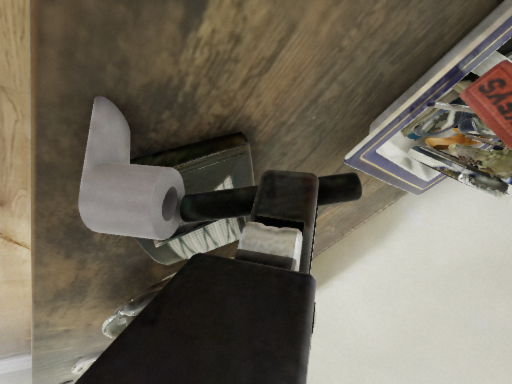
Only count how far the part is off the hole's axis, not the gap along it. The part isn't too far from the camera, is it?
Yes, it is.
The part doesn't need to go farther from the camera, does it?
No, it doesn't.
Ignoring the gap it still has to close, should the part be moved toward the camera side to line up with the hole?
Yes
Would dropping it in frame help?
No
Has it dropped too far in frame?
Yes
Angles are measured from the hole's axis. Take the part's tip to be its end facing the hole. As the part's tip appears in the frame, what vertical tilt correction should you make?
Tip tilted up
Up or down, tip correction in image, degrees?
Up 13°
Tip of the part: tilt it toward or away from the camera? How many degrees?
Toward, 3°
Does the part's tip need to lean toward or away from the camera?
It needs to lean toward the camera.
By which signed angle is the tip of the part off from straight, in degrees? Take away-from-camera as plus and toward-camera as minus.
+3°
